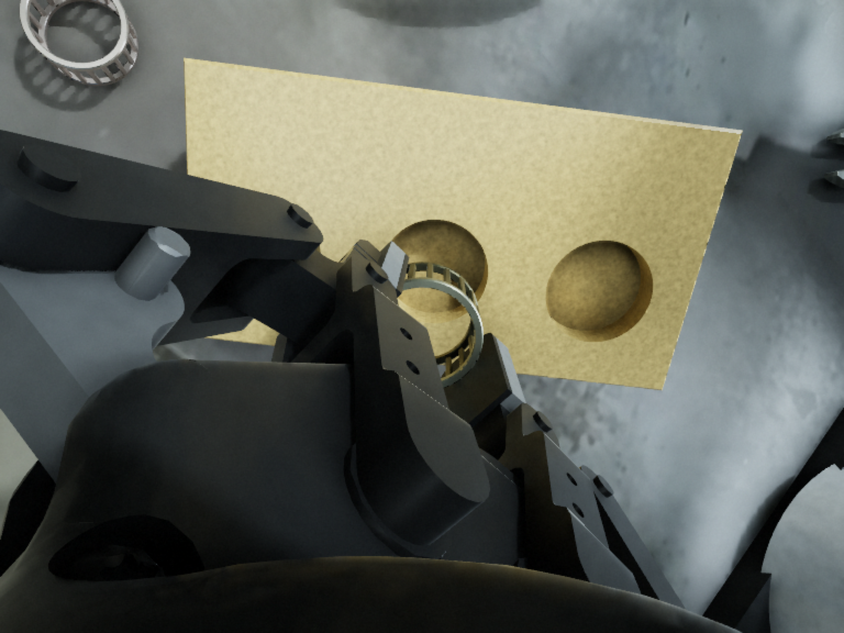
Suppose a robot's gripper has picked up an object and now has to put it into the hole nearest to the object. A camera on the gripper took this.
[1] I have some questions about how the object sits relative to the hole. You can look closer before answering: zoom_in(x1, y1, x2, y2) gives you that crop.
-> zoom_in(280, 170, 550, 440)
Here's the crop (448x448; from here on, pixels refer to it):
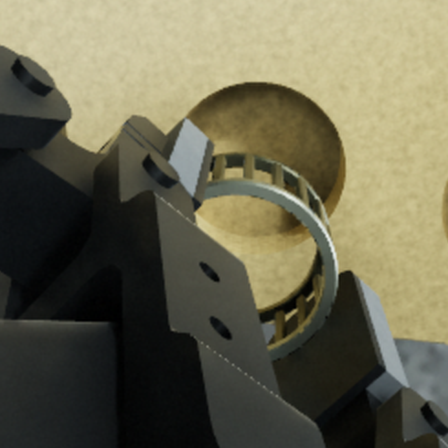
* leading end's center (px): (238, 240)
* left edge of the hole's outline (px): (167, 171)
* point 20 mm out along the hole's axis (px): (257, 201)
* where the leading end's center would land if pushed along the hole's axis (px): (239, 212)
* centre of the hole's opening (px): (256, 171)
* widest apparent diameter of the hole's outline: 178 px
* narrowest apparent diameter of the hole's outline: 172 px
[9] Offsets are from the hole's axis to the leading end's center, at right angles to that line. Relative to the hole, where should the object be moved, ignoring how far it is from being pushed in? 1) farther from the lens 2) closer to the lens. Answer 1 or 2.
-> 2
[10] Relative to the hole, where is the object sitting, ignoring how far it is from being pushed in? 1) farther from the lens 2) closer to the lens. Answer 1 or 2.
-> 1
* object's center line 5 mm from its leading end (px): (237, 250)
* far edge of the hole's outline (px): (256, 254)
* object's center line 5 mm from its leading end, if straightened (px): (238, 249)
